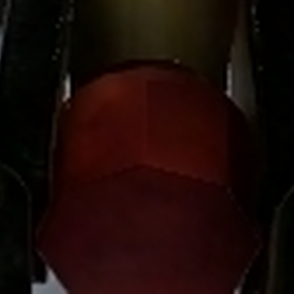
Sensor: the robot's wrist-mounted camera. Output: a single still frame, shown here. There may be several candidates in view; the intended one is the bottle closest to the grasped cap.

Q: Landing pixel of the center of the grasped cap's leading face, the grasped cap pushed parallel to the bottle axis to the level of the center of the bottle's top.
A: (150, 113)
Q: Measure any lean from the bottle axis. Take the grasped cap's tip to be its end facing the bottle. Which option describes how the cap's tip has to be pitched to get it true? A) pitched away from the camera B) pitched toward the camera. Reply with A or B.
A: B
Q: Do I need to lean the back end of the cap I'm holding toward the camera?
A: No.
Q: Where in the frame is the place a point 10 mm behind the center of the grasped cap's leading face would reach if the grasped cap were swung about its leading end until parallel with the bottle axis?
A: (150, 217)
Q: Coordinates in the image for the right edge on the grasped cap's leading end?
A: (253, 147)
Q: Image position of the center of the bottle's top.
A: (148, 114)
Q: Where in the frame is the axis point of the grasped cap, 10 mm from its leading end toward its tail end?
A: (149, 213)
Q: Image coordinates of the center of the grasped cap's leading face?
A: (150, 146)
